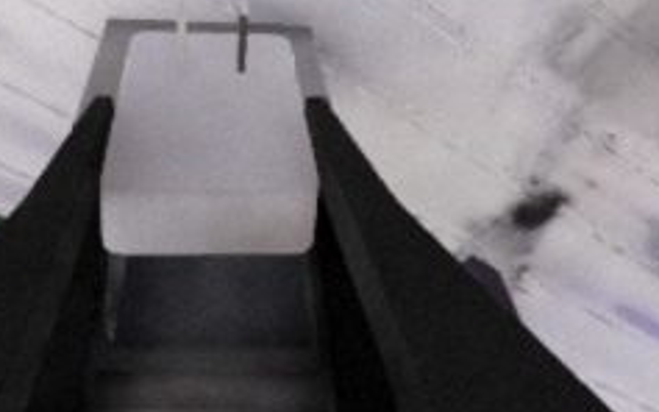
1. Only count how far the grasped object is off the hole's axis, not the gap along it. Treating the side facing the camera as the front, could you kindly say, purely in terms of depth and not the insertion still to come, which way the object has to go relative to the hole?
Toward the front

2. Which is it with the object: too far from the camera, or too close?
Too far from the camera, 2.2 mm.

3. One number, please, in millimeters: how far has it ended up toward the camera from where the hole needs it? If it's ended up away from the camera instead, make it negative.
-2.2 mm

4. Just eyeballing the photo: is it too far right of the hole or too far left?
It's too far left.
